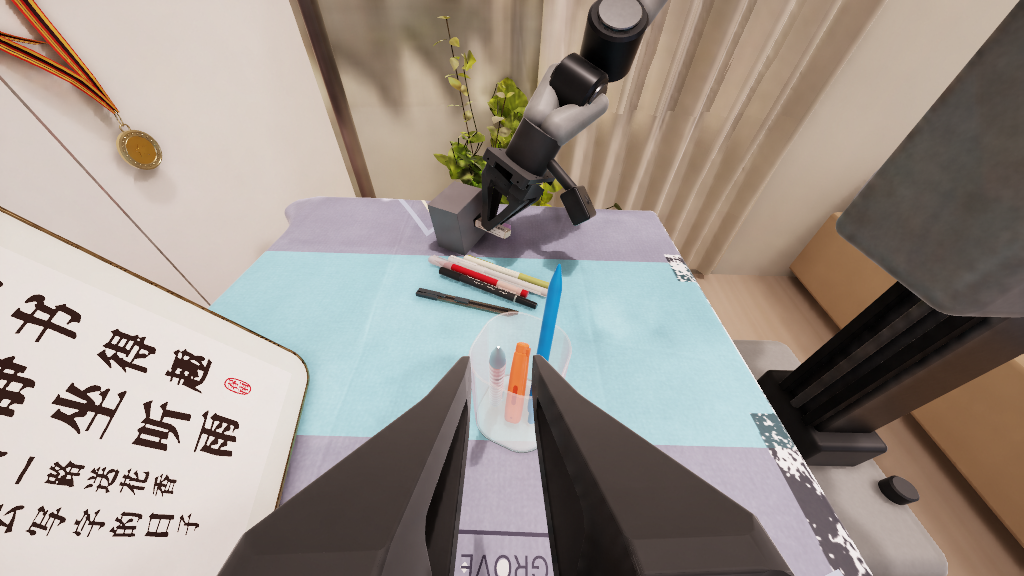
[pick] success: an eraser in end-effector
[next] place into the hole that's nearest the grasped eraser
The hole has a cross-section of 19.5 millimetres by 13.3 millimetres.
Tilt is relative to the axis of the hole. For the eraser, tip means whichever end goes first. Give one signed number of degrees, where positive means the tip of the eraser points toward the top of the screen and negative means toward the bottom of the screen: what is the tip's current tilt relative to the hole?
5
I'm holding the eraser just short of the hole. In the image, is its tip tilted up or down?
Up
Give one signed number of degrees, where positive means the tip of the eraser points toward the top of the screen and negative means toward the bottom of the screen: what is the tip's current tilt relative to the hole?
5
